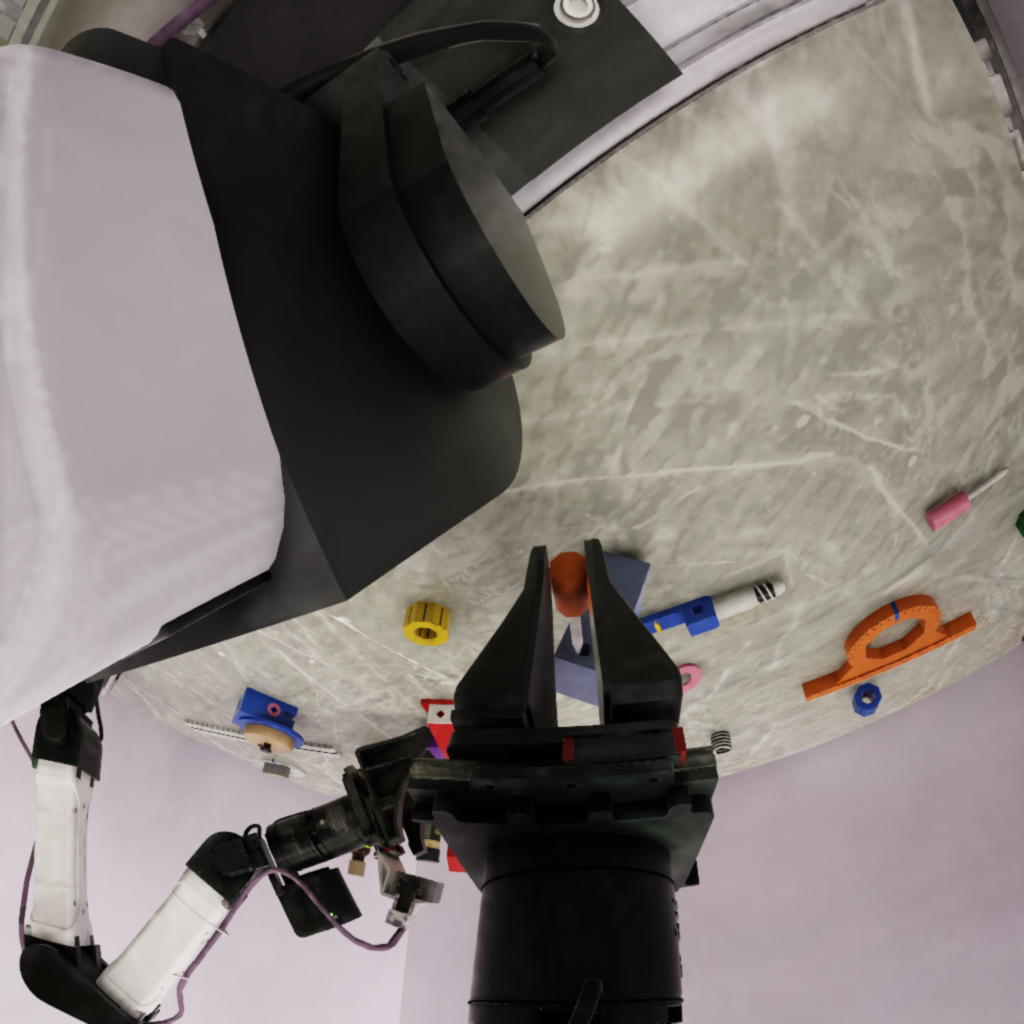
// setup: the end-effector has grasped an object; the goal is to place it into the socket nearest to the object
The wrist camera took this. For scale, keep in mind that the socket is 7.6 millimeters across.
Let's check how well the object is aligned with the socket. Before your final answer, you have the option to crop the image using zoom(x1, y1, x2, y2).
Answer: zoom(540, 600, 640, 700)
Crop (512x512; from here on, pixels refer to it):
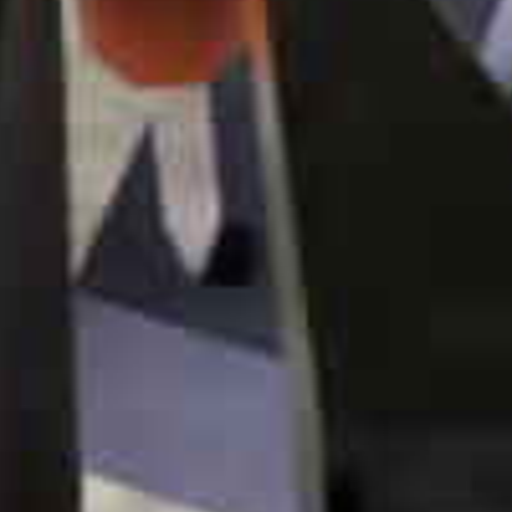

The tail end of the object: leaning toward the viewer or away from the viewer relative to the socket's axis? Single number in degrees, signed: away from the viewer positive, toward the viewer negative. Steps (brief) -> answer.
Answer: If it were straight, the object would be seen about 30° from end-on
It's seen about 25° from end-on
Its tail end leans 30 - 25 = 5° toward the viewer, so its leading end points away from the viewer
Answer: -5

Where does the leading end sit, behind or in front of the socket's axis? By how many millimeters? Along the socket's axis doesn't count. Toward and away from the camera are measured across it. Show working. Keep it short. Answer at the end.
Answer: Leading end at x=197, y=265, socket at x=227, y=255
Gap along the axis ≈ 3.4 mm
Pushed straight in, it lands at x=196, y=283
Its miss has a component of 29.6 px toward the viewer
Scale that way ≈ 8.8 px/mm
Offset = 29.6 / 8.8 = 3.4 mm
Answer: 3.4 mm in front

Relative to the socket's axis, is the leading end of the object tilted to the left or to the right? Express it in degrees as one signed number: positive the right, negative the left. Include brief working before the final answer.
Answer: Leading end at x=197, y=265
30 mm back along its center line: x=181, y=119
If it were straight, that would be at x=206, y=92
The difference has a component of 23.4 px to the left
At about 11.56 px/mm, that's 23.4 / 11.56 = 2.0 mm
Its tail end leans asin(2.0 / 30) = 4° that way, so its leading end points to the right
Answer: +4

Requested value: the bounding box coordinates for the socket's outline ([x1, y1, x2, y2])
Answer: [188, 222, 266, 289]

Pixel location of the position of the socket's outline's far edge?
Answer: x=229, y=222

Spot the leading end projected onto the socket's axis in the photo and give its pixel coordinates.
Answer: x=228, y=237
